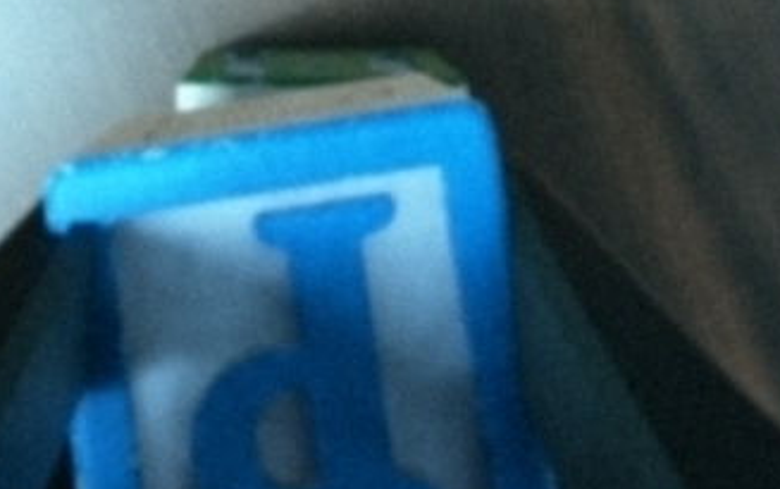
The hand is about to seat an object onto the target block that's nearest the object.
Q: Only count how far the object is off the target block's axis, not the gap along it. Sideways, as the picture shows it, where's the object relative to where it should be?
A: Too far left
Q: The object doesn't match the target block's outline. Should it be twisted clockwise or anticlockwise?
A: clockwise
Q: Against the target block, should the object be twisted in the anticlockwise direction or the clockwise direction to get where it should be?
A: clockwise
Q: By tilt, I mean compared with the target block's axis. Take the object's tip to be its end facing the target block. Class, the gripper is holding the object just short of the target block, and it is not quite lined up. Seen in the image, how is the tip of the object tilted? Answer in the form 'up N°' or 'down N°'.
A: down 4°
